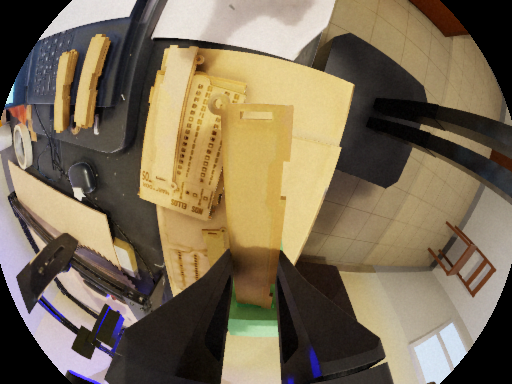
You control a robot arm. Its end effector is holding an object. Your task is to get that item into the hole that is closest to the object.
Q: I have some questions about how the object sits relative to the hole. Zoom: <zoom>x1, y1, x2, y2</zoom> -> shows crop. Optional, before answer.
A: <zoom>180, 190, 320, 330</zoom>
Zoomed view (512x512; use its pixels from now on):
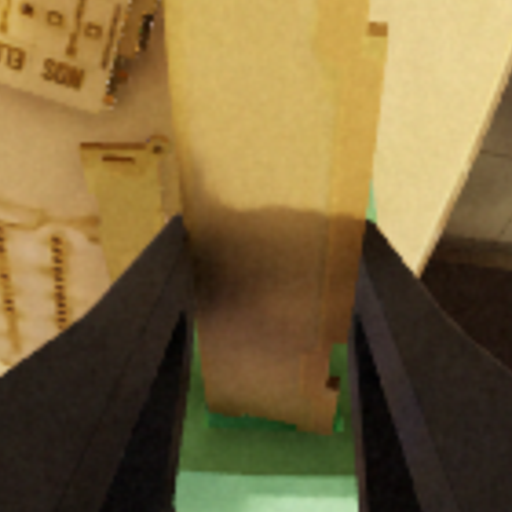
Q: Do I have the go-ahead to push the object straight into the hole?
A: Not yet. Twist the object 11 deg counterclockwise, as seen from its back end. Then guide it straight in.
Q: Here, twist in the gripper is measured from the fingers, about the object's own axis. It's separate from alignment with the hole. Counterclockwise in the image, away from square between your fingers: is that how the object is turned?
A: No
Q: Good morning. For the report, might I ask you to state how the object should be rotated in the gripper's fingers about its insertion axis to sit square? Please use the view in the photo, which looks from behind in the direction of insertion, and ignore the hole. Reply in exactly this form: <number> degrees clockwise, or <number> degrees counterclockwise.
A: 12 degrees counterclockwise
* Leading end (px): (269, 418)
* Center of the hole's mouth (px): (272, 418)
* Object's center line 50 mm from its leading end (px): (271, 271)
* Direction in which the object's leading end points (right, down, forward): [-0.01, 0.88, 0.47]
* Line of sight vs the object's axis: 27 deg
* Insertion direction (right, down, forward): [0.00, 0.89, 0.45]
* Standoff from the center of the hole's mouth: 0.7 mm
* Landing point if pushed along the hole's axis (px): (269, 420)
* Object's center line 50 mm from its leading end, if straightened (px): (267, 268)
